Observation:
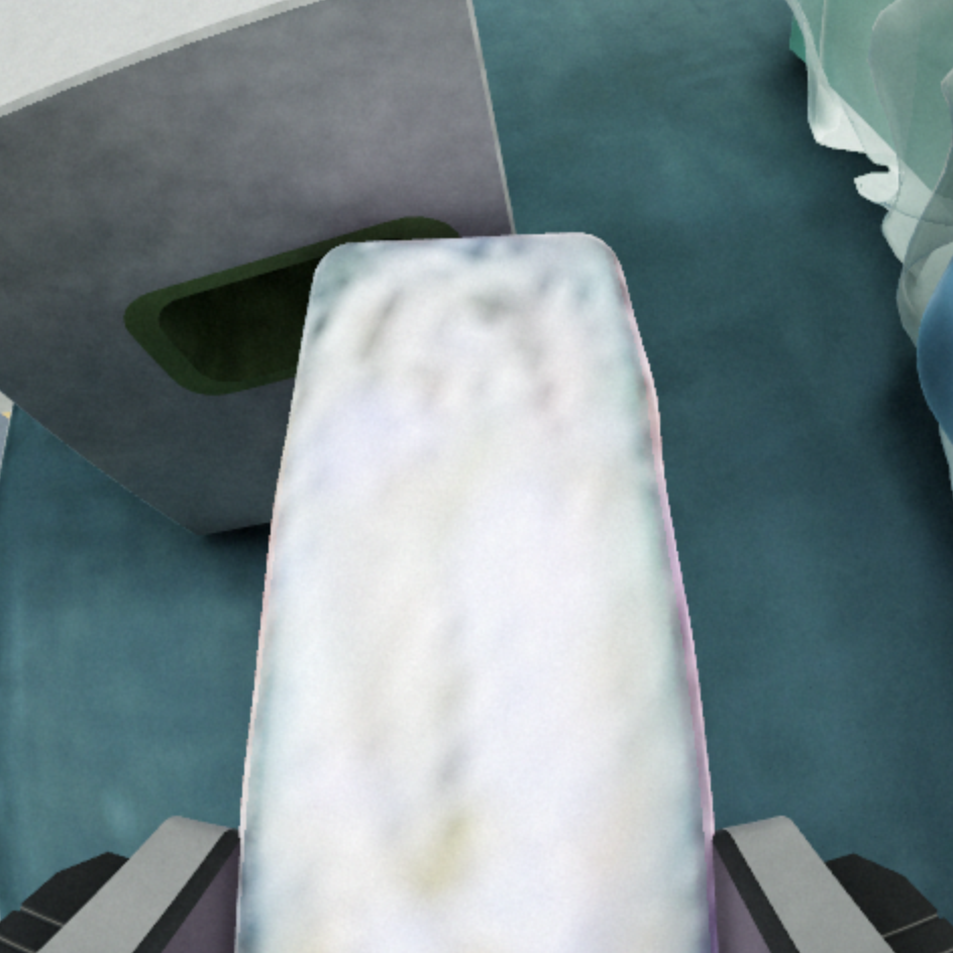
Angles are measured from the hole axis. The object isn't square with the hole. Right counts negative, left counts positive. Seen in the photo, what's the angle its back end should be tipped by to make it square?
-13°
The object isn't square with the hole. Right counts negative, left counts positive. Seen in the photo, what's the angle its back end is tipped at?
13°
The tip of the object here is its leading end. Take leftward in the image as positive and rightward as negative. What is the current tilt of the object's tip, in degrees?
-13°
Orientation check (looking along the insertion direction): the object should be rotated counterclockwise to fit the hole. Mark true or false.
True
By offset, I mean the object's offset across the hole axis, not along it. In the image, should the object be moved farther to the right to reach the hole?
No
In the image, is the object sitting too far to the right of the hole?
Yes
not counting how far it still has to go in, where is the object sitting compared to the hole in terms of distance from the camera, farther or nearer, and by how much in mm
nearer, 9.3 mm
